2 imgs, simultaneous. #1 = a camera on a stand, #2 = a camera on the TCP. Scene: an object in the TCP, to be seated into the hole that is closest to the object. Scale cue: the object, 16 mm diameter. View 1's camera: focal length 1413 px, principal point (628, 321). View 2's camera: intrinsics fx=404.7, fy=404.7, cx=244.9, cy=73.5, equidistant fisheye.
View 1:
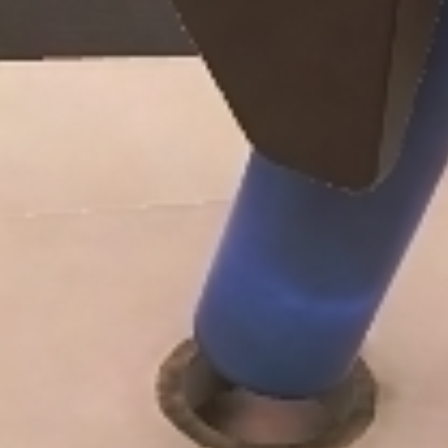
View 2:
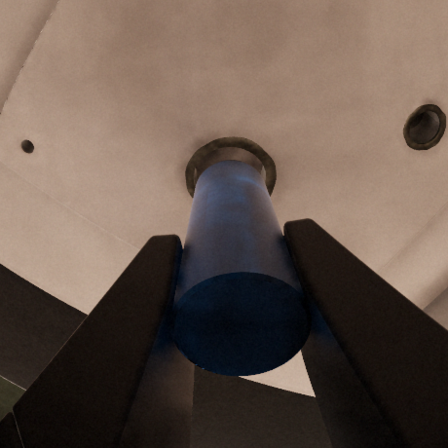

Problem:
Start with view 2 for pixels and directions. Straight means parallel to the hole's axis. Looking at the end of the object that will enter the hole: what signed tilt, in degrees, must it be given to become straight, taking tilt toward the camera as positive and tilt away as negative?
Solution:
14°

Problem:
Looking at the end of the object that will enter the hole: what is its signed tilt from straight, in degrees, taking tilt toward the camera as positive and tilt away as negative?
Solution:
-14°

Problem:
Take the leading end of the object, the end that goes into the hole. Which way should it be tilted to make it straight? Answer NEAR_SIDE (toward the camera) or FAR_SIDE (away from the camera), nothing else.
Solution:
NEAR_SIDE
